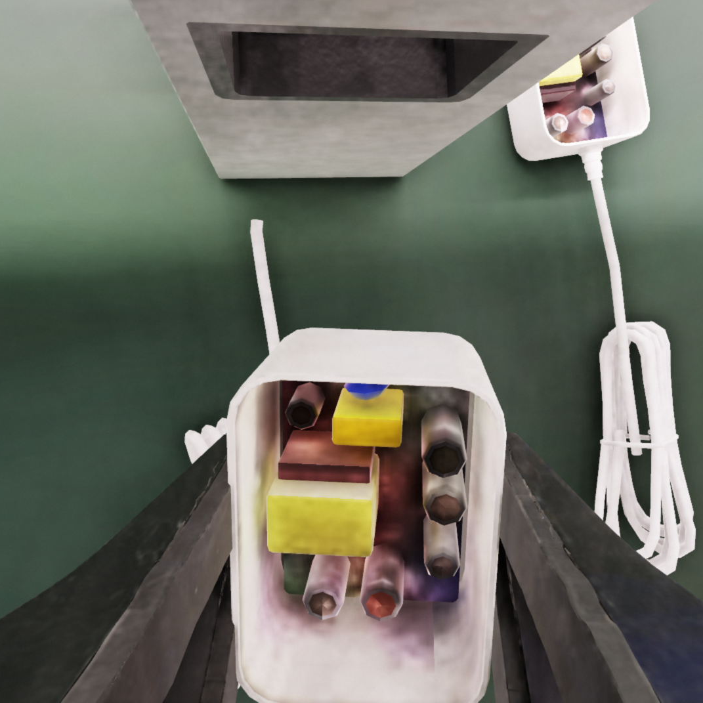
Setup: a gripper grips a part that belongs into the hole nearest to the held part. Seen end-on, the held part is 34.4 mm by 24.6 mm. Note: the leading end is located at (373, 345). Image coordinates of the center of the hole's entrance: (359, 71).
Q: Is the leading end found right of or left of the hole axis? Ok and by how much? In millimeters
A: 0.4 mm right

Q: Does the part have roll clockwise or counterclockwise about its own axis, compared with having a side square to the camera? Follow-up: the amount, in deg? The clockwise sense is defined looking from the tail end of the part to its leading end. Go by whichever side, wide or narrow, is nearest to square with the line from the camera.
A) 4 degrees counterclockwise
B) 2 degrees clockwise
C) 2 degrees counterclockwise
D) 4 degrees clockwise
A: A

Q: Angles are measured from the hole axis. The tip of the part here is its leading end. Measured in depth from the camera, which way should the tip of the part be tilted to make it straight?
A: Away from the camera

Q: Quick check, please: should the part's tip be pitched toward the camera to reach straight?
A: No

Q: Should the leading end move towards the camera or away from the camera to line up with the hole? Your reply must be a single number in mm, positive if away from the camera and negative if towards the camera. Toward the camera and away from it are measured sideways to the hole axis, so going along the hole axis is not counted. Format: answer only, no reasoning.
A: 1.9

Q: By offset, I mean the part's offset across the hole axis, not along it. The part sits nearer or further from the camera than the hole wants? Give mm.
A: Nearer, 1.9 mm.

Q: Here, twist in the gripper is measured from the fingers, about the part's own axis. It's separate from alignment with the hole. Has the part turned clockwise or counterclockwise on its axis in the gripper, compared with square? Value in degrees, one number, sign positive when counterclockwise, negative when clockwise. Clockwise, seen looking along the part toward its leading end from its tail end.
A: 3

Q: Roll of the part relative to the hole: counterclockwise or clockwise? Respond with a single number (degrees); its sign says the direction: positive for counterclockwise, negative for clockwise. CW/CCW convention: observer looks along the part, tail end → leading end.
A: 14

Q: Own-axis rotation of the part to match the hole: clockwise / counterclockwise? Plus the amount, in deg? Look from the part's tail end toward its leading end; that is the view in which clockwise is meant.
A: 14 degrees clockwise
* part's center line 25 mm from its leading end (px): (369, 509)
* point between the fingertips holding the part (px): (371, 464)
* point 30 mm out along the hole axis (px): (368, 285)
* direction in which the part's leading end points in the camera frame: [0.03, -0.98, -0.20]
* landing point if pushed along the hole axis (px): (361, 66)
